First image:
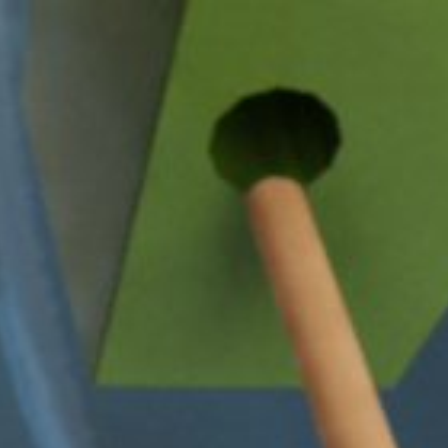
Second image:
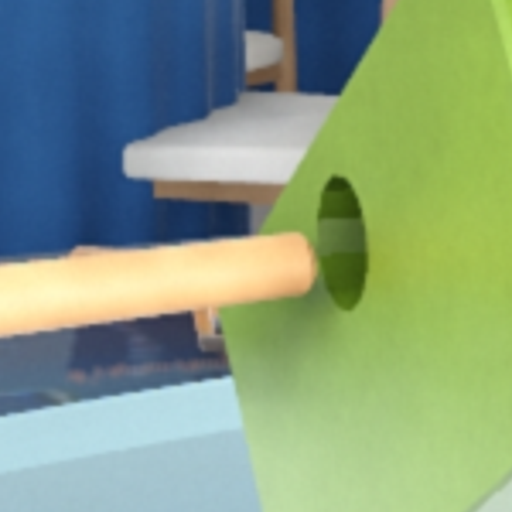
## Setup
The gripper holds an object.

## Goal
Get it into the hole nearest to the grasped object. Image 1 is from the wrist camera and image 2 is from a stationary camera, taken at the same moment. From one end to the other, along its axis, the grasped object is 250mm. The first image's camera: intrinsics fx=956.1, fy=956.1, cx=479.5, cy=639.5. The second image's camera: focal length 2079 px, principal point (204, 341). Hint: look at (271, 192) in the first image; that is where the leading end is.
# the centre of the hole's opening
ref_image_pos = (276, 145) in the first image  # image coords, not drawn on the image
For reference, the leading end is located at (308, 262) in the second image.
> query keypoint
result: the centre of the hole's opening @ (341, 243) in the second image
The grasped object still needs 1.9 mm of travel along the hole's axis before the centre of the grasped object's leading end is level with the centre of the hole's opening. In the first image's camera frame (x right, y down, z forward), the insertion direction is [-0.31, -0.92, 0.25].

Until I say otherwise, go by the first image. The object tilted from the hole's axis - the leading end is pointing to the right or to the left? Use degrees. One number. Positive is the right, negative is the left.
-1

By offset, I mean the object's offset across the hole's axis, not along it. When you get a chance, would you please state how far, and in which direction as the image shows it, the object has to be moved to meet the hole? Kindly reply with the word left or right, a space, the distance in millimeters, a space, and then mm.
right 2 mm

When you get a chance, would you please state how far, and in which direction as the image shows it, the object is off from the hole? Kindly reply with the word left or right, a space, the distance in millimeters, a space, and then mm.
left 2 mm

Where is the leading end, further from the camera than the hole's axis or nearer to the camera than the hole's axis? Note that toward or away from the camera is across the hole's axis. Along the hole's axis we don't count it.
Further
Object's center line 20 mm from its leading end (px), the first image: (340, 392)
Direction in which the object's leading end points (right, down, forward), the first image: [-0.33, -0.92, 0.22]
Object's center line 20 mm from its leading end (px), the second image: (75, 291)
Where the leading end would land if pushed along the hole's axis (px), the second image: (330, 260)
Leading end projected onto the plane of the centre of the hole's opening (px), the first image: (265, 175)

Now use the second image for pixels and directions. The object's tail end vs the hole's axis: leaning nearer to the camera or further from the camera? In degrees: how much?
0 deg
